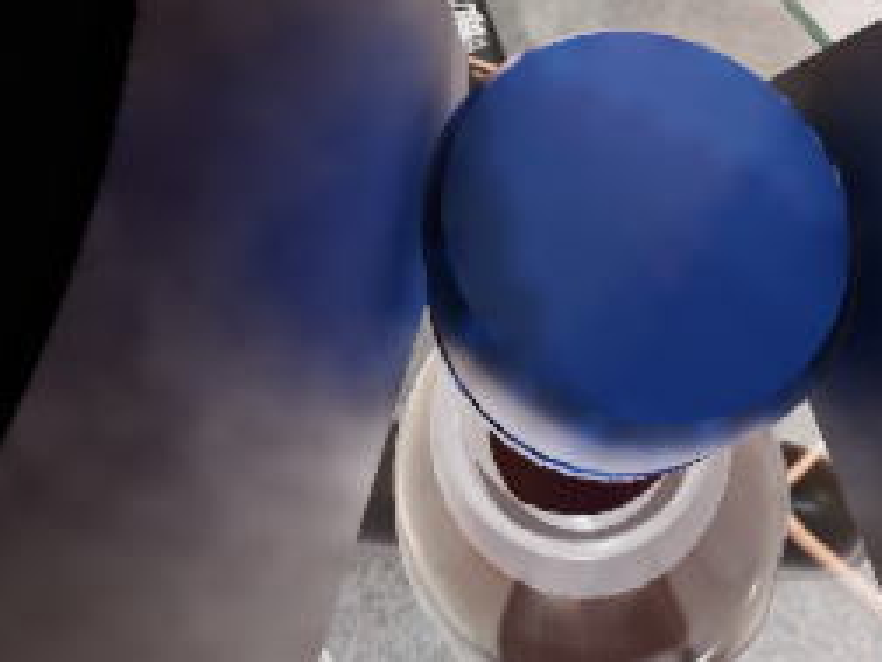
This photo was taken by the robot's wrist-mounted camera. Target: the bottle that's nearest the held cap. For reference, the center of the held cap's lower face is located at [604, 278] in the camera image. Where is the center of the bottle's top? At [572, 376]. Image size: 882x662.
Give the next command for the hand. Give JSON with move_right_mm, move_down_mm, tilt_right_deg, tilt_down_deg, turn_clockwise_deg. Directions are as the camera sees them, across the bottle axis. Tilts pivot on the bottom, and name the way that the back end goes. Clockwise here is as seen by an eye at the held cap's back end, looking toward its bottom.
{"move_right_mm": -3.3, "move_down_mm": 6.6, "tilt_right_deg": -8, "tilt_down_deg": -3, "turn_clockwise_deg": 0}
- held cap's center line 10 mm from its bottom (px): [622, 242]
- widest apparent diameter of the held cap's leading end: 367 px
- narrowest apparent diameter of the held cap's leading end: 338 px
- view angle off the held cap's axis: 17.8°
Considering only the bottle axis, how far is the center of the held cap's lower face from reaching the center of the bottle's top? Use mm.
Hard to tell when looking along the axis: roughly 3 to 14 mm. A look from the side would settle it.
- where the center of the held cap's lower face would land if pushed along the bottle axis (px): [604, 301]
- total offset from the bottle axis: 7 mm
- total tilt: 8.4°
